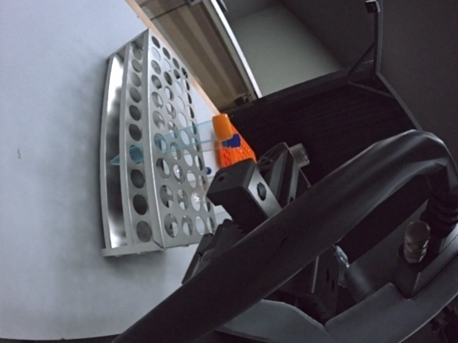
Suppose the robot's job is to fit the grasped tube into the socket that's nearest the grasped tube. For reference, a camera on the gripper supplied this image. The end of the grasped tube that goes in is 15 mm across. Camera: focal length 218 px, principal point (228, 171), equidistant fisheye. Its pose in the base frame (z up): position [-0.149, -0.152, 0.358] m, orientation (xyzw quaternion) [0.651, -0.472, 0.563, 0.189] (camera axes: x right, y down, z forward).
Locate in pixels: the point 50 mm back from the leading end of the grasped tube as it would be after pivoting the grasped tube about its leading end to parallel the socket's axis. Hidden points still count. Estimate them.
(248, 182)
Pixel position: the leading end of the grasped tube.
(193, 198)
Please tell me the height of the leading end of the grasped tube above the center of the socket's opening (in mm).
9.3 mm
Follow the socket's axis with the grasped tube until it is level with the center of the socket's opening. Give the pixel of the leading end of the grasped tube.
(185, 200)
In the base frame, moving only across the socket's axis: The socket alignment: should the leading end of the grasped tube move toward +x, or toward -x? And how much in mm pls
-x, 0.2 mm
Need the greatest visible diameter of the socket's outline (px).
21 px
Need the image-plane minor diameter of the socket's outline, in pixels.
11 px
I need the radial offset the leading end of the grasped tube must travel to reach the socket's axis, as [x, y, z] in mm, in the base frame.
[-0.2, 3.2, 0.0]
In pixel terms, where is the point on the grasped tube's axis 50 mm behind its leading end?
(243, 178)
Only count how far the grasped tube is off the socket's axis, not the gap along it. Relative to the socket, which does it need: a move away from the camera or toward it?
toward
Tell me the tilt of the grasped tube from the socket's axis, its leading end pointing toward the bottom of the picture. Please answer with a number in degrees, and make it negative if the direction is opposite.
5
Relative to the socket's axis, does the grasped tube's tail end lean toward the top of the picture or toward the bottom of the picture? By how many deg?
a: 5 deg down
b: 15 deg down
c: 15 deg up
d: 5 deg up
d
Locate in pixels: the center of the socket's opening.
(183, 199)
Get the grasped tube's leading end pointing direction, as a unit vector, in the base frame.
[0.02, -0.19, -0.98]
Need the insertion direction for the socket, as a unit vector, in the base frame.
[0.00, 0.00, -1.00]
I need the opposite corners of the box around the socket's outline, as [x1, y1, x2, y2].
[176, 189, 188, 209]
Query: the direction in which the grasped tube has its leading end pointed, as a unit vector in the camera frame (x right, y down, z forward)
[-0.82, 0.35, 0.45]
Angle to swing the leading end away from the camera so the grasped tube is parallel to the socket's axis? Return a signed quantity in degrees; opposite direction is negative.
-10
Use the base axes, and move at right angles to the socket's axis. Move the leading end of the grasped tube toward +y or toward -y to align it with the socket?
+y
